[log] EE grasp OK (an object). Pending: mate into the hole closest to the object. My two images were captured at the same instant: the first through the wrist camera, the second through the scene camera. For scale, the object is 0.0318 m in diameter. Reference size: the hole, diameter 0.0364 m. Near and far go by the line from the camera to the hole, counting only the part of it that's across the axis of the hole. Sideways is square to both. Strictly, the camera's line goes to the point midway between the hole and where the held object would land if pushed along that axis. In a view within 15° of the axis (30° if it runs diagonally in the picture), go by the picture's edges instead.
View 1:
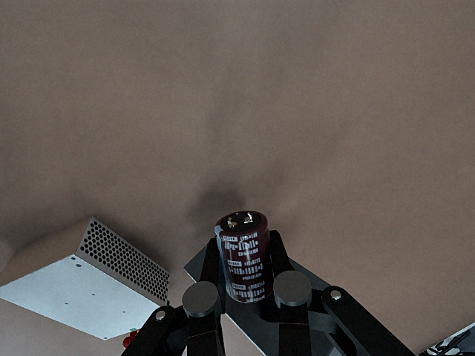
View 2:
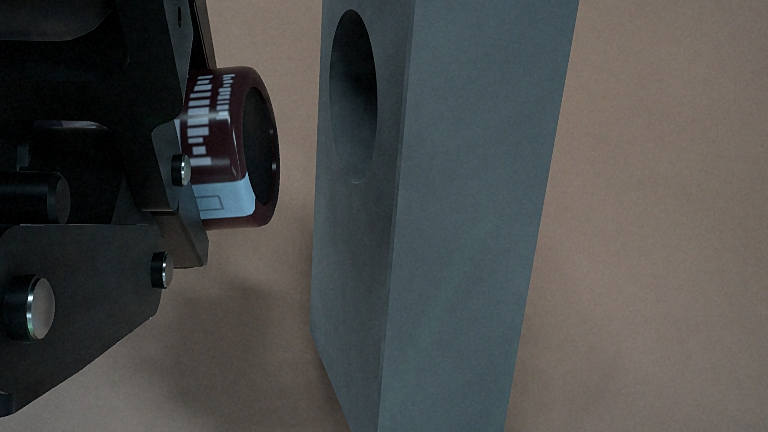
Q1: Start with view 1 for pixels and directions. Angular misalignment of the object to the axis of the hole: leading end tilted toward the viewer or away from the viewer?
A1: Toward
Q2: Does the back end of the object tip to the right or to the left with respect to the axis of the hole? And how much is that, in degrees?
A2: Right, 17°
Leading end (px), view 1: [251, 285]
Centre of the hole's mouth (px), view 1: [275, 294]
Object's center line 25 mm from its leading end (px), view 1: [245, 252]
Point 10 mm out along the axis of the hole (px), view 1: [272, 287]
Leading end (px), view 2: [261, 146]
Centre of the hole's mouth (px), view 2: [350, 97]
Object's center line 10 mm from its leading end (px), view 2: [212, 150]
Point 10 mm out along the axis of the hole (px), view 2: [304, 99]
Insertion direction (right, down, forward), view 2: [0.95, -0.07, 0.31]
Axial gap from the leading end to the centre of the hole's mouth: 20.7 mm
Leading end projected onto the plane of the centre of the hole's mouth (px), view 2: [362, 142]
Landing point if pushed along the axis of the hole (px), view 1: [259, 299]
